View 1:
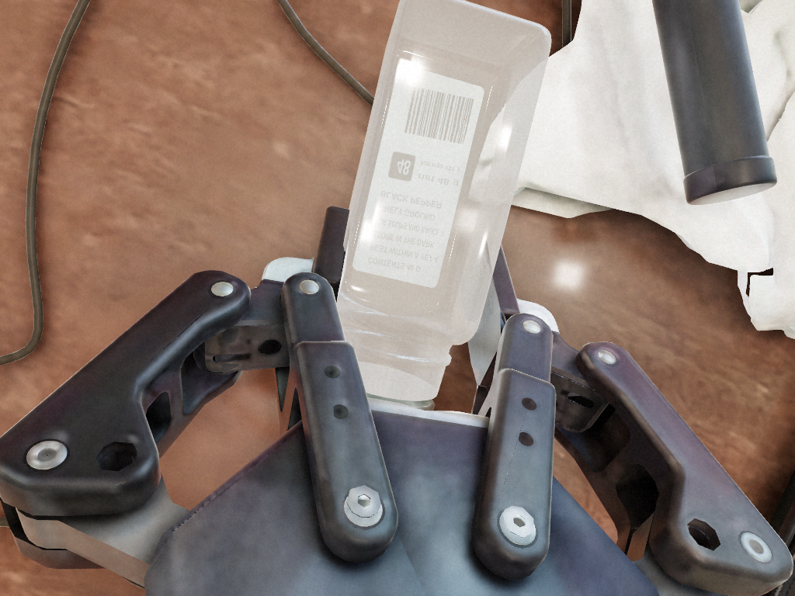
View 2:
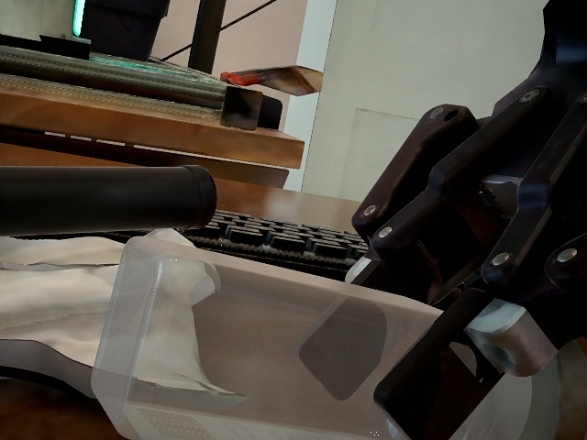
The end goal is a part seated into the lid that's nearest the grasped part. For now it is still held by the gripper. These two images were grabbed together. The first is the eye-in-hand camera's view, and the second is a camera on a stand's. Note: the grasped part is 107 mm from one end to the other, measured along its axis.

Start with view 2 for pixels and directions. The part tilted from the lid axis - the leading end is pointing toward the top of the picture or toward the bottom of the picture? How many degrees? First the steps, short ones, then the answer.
Leading end at [489, 396]
50 mm back along its center line: [333, 367]
If it were straight, that would be at [327, 386]
The difference has a component of 19.2 px toward the top of the picture
At about 3.9 px/mm, that's 19.2 / 3.9 = 4.9 mm
Its tail end leans asin(4.9 / 50) = 6° that way, so its leading end points toward the bottom of the picture
=> down, 6°

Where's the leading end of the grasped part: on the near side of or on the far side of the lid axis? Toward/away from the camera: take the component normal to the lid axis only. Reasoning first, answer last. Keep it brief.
View 2: leading end at [489, 396], lid at [509, 394]
View 1: leading end at [380, 380], lid at [363, 385]
Let g be the gap along the axis, d the offset away from view 2's camera, and s the offset downward in view 2
s ≈ 1.1 mm
In view 2 it looks 5.3 mm out along the axis: 0.82 g + 0.58 d = 5.3
In view 1 it looks 4.9 mm across the axis (right is positive): 0.93 d - 0.36 s = 4.9
Solving: g = 2.4 mm, d = 5.7 mm
=> far side

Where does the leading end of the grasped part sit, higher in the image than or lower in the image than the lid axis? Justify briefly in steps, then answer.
Leading end at [489, 396], lid at [509, 394]
Gap along the axis ≈ 2.5 mm
Pushed straight in, it lands at [497, 397]
Its miss has a component of 4.1 px toward the bottom of the picture
Scale that way ≈ 3.65 px/mm
Offset = 4.1 / 3.65 = 1.1 mm
=> lower

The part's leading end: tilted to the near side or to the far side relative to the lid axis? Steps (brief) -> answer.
Leading end at [489, 396]
50 mm back along its center line: [333, 367]
If it were straight, that would be at [327, 386]
The difference has a component of 3.7 px to the near side
At about 1.61 px/mm, that's 3.7 / 1.61 = 2.3 mm
Its tail end leans asin(2.3 / 50) = 3° that way, so its leading end points to the far side
=> far side
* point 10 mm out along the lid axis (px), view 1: [370, 353]
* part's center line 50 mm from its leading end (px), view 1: [419, 222]
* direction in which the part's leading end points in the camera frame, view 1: [-0.23, 0.97, 0.09]
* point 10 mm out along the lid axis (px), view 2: [478, 392]
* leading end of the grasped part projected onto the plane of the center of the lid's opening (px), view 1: [378, 388]

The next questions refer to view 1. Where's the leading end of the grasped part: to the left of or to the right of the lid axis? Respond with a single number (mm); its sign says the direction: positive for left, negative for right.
-4.8

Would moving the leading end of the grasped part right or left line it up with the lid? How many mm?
left, 4.8 mm
